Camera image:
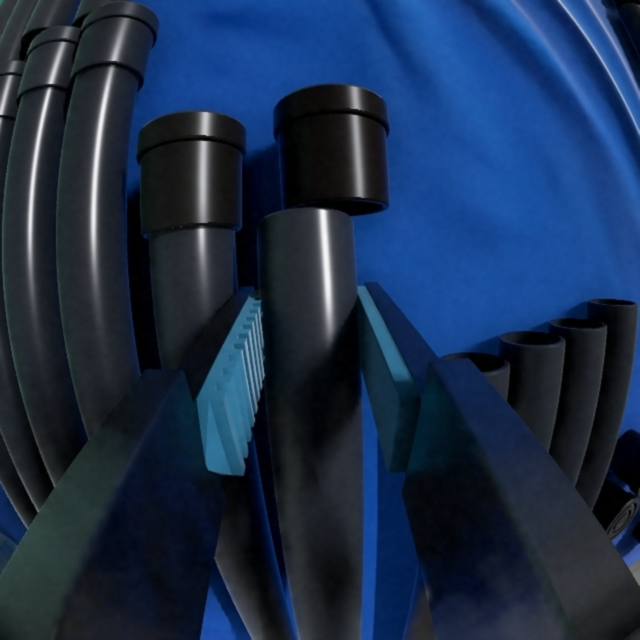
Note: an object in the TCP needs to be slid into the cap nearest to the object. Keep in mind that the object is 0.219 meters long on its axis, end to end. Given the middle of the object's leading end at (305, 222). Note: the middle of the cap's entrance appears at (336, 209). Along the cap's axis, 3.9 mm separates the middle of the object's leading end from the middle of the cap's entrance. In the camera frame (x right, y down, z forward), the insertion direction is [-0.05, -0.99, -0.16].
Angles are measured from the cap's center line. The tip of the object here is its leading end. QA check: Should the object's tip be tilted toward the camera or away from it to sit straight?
The tip should be tilted 8.6° toward the camera.

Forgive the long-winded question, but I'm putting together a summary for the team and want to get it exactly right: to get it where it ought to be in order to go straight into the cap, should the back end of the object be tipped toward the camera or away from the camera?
Away

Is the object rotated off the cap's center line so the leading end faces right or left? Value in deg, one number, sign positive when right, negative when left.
-0.3

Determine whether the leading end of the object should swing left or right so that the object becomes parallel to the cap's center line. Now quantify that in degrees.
right, 0.3°

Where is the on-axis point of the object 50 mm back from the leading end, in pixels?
(314, 414)

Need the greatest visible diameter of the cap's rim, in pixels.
94 px

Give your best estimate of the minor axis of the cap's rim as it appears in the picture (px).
17 px

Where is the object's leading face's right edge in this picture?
(352, 220)

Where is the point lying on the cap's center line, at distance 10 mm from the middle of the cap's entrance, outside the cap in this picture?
(337, 245)

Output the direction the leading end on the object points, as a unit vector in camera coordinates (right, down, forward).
[-0.05, -1.00, -0.01]

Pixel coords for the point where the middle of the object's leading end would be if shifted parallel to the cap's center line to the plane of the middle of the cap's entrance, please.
(304, 208)

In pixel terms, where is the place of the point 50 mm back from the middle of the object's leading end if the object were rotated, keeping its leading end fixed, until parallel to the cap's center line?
(314, 404)
